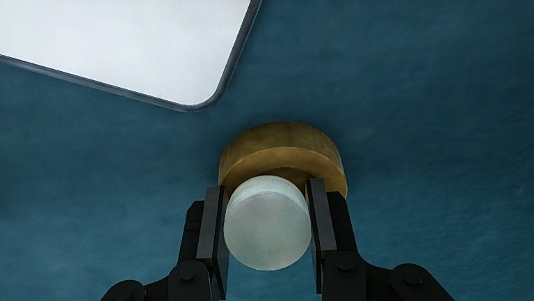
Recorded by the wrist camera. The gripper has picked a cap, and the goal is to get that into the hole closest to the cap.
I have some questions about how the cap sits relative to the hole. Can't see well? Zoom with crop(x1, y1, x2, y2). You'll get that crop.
crop(170, 81, 390, 301)
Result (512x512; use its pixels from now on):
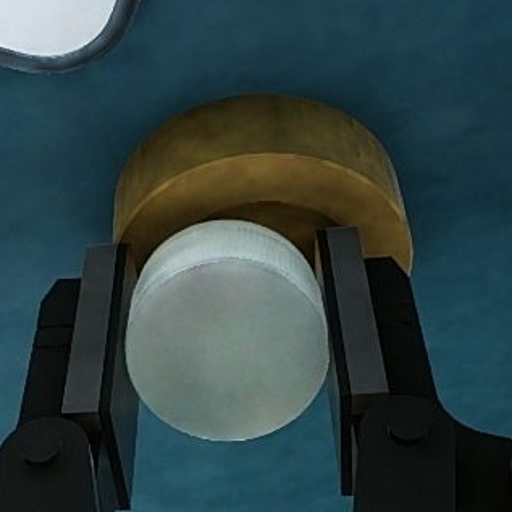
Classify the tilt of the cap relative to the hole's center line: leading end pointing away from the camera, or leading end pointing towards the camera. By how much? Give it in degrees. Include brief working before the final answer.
Leading end at (227, 305)
10 mm back along its center line: (227, 333)
If it were straight, that would be at (229, 352)
The difference has a component of 15.3 px towards the camera
At about 4.18 px/mm, that's 15.3 / 4.18 = 3.7 mm
Its rear end leans asin(3.7 / 10) = 22° that way, so its leading end points away from the camera
Answer: 22 degrees away
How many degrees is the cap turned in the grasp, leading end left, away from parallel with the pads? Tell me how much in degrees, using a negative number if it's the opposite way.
1
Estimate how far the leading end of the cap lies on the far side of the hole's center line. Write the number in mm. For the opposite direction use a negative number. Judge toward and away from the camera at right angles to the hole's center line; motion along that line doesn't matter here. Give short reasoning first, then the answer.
Leading end at (227, 305), hole at (262, 271)
Gap along the axis ≈ 7.5 mm
Pushed straight in, it lands at (225, 272)
Its miss has a component of 2.2 px towards the camera
Scale that way ≈ 4.09 px/mm
Offset = 2.2 / 4.09 = 0.5 mm
Answer: -0.5
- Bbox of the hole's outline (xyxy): [167, 201, 357, 334]
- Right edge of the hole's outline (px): (357, 264)
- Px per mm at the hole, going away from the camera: 4.1
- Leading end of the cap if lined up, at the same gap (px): (265, 304)
